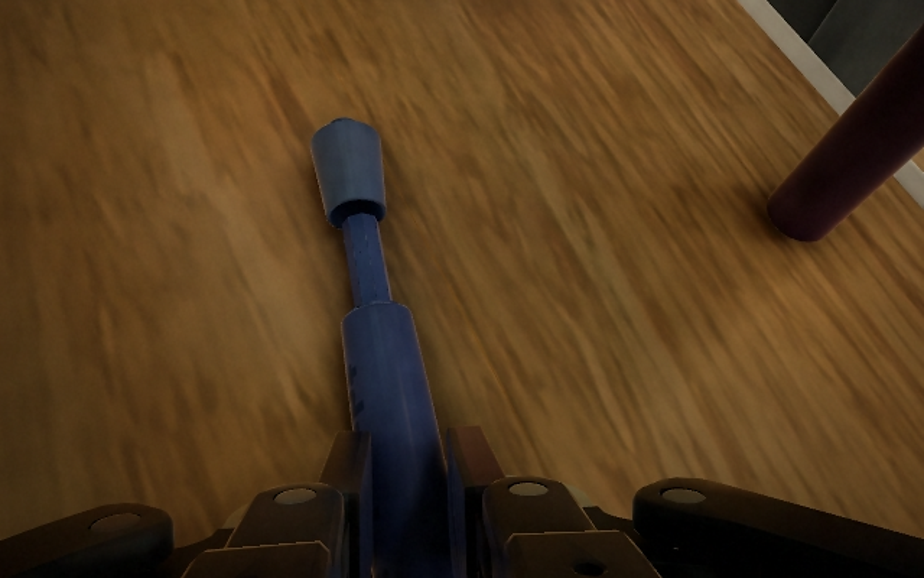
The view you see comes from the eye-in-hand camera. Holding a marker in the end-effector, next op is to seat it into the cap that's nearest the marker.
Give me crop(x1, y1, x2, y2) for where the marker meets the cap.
crop(250, 150, 430, 330)
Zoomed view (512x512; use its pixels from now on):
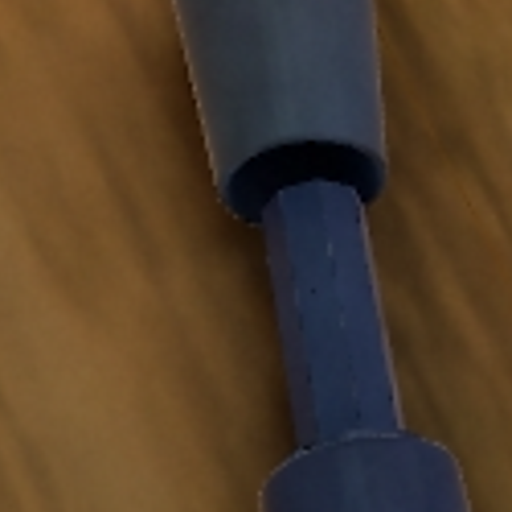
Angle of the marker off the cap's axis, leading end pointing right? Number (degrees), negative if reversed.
-1
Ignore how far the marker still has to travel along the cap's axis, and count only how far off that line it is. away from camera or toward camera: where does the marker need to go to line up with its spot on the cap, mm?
toward camera, 1.6 mm
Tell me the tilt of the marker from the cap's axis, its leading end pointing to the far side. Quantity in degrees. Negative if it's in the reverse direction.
+1
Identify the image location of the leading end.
[312, 209]
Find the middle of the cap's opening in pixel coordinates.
[304, 186]
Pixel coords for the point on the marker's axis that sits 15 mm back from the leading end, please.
[338, 357]
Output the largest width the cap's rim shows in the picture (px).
152
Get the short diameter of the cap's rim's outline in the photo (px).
85
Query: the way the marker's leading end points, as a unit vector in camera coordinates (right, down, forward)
[-0.21, -0.87, 0.44]
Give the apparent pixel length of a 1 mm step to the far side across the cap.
6.4
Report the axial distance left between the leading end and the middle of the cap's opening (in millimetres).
1.5
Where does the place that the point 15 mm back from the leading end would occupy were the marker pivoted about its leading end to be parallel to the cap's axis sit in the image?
[336, 359]
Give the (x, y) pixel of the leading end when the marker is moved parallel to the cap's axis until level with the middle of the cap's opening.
[310, 195]
